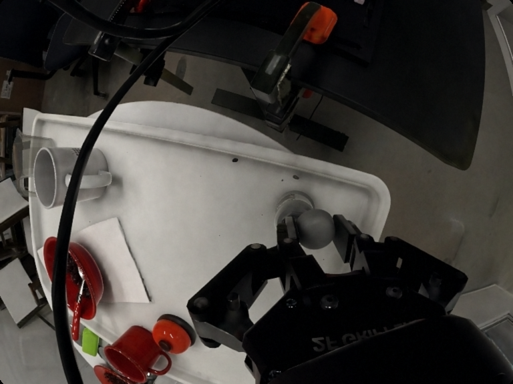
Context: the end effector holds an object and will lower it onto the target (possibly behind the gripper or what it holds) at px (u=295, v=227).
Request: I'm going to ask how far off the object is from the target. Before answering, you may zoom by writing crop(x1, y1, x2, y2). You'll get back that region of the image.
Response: crop(260, 190, 360, 290)
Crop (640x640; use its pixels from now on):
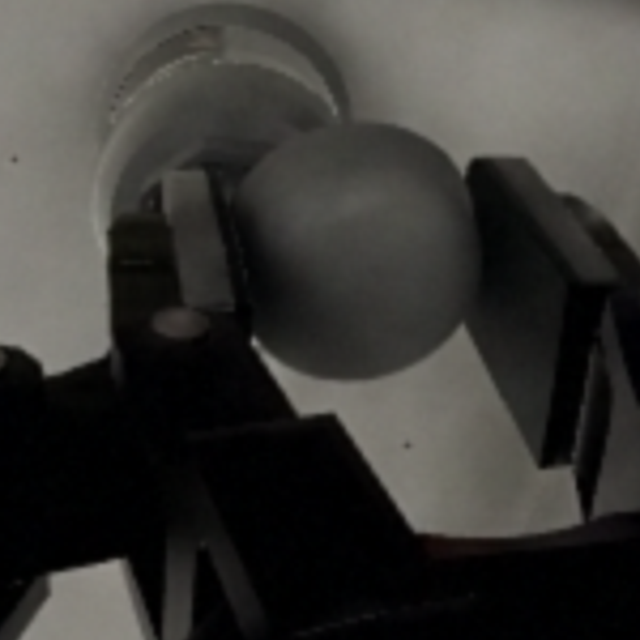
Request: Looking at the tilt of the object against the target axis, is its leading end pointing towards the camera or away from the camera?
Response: towards
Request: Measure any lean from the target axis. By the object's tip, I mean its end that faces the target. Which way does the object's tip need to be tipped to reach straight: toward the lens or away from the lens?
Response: Away from the lens, by 15°.
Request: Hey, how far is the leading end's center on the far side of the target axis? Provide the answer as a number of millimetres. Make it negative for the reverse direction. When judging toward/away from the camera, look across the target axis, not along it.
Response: -0.6
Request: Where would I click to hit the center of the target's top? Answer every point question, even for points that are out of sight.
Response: (227, 242)
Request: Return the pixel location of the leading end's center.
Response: (348, 238)
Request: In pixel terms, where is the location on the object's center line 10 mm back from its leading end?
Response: (363, 283)
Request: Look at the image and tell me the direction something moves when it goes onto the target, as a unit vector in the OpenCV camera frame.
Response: [0.16, -0.13, 0.98]
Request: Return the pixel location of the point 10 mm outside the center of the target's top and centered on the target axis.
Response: (228, 267)
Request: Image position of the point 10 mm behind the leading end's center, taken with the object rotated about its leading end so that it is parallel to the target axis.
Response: (355, 263)
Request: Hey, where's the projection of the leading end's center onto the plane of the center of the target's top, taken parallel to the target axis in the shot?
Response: (341, 218)
